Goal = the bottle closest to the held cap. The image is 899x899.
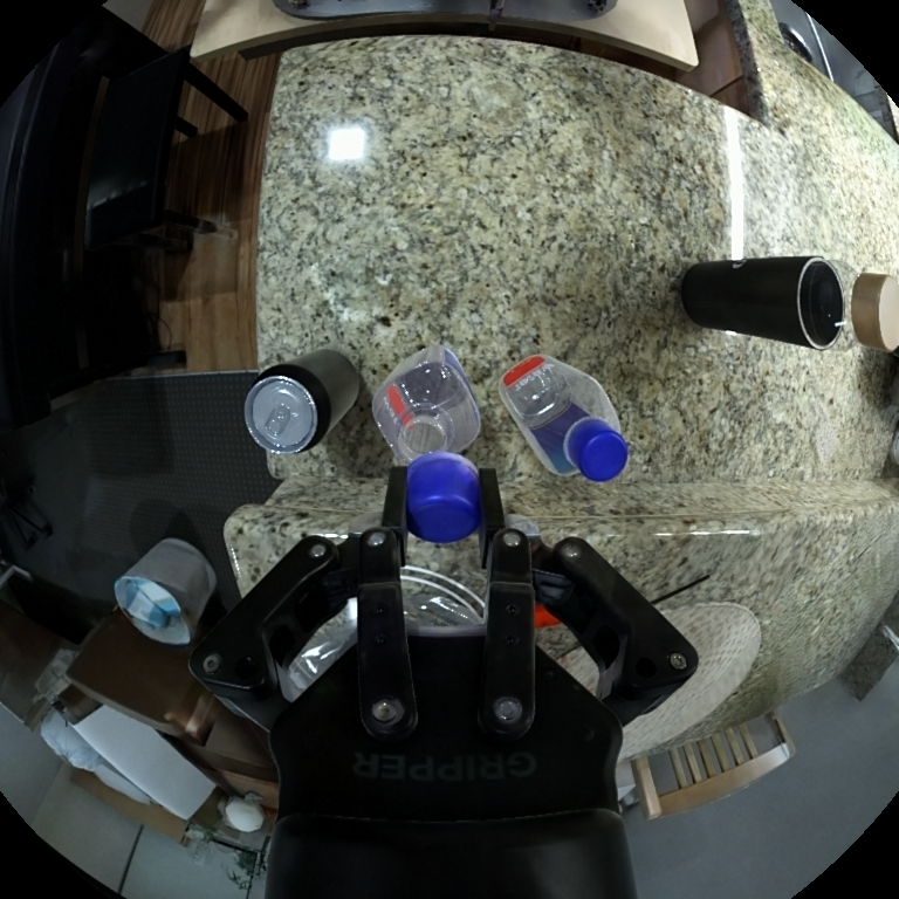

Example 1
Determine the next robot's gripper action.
Swing the held cap's tail end 22 degrees to the near side, pivoting on its leading end. Shift the held cap 9.8 mm left. Then slide it straight on.
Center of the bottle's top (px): (422, 443)
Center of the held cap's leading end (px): (441, 478)
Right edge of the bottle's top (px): (447, 445)
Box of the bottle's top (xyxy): [397, 419, 447, 466]
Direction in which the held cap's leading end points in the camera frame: [-0.02, -0.67, 0.74]
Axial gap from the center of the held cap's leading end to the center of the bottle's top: 39.2 mm
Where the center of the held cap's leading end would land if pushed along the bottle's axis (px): (441, 446)
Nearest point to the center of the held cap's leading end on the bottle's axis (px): (418, 475)
